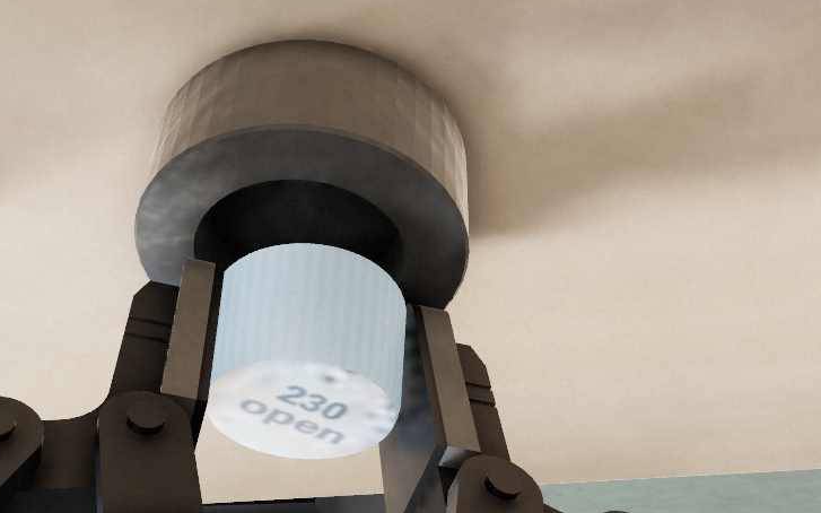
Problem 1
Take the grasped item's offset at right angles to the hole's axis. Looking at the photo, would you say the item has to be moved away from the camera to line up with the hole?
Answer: No

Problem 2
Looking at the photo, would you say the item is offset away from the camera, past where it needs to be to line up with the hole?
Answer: Yes

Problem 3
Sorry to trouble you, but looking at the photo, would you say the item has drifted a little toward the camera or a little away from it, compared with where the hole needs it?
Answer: away

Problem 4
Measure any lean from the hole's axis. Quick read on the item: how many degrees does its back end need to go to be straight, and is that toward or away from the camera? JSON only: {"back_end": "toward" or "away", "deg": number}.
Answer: {"back_end": "toward", "deg": 2.6}

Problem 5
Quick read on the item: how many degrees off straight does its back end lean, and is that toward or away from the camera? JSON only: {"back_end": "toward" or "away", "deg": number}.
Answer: {"back_end": "away", "deg": 2.6}

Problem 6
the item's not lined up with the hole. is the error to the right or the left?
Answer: to the right

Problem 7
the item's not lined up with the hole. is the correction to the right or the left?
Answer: to the left
